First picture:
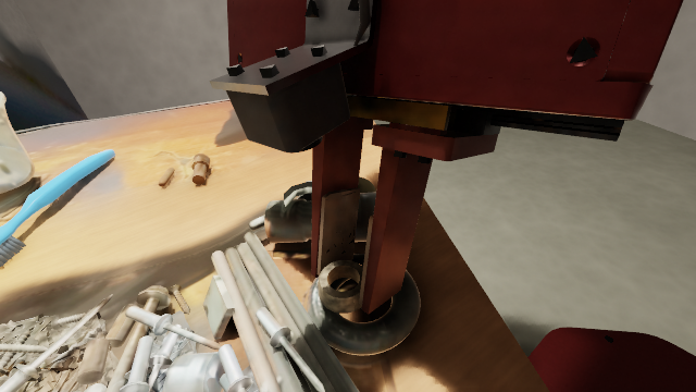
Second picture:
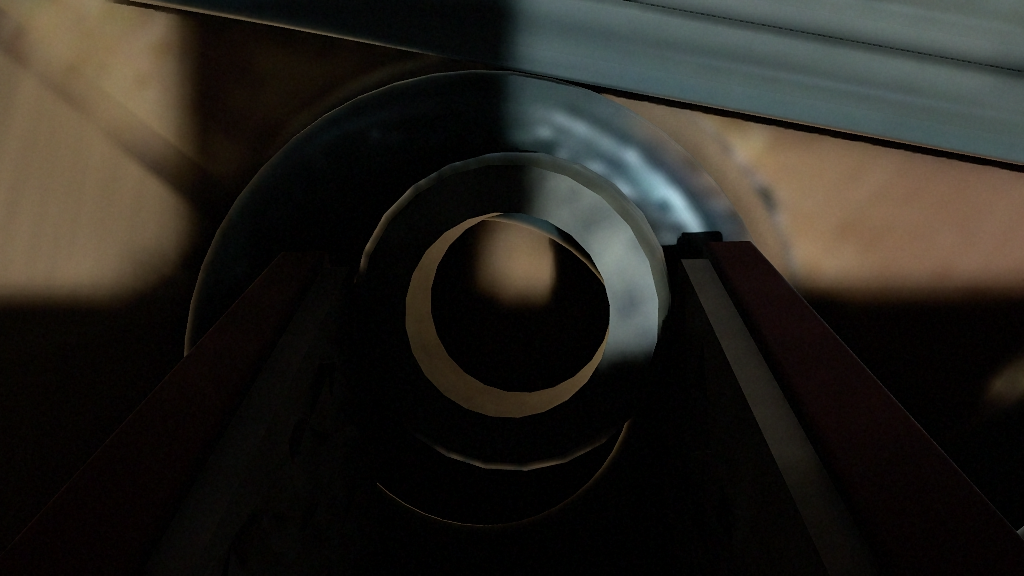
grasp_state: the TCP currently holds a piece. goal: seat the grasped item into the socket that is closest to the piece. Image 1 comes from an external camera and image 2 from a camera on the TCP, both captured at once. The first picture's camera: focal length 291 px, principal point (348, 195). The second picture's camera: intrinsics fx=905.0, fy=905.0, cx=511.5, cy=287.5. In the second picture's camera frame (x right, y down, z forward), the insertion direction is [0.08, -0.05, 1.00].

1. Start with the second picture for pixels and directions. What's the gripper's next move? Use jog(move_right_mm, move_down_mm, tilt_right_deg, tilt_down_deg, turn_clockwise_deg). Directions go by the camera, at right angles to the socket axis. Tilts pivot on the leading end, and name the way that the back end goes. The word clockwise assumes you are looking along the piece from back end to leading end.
jog(-4.2, 6.8, 2, -2, 0)
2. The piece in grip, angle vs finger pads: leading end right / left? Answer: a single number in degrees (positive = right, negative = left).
6
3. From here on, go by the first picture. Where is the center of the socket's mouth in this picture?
(362, 290)
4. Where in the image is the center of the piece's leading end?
(344, 290)
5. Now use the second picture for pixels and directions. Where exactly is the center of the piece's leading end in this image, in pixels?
(520, 302)
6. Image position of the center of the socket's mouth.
(471, 382)
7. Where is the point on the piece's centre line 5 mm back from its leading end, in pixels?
(512, 310)
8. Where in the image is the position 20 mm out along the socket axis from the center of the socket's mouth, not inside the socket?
(429, 434)
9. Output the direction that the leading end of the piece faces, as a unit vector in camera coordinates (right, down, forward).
[0.12, -0.09, 0.99]
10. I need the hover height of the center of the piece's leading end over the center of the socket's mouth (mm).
3.8 mm
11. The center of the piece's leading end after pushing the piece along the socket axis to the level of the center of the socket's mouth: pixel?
(523, 299)
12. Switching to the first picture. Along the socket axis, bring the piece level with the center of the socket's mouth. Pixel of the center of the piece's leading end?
(345, 295)
